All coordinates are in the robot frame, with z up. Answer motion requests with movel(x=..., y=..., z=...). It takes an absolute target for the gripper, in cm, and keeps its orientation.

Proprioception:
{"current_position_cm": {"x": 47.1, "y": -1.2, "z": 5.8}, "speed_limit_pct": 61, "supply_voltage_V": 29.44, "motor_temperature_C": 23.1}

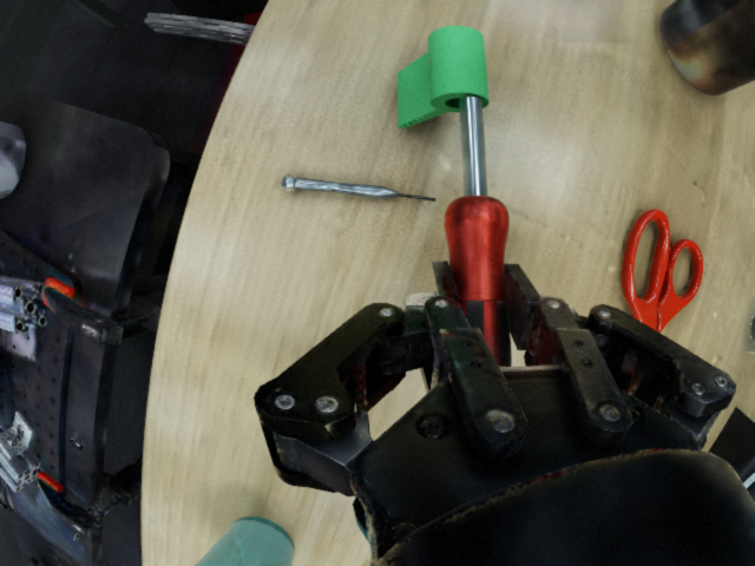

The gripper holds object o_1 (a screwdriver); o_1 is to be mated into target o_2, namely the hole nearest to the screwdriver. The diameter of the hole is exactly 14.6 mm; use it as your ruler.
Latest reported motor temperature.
23.1 C
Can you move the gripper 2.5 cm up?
movel(x=47.1, y=-1.2, z=8.3)
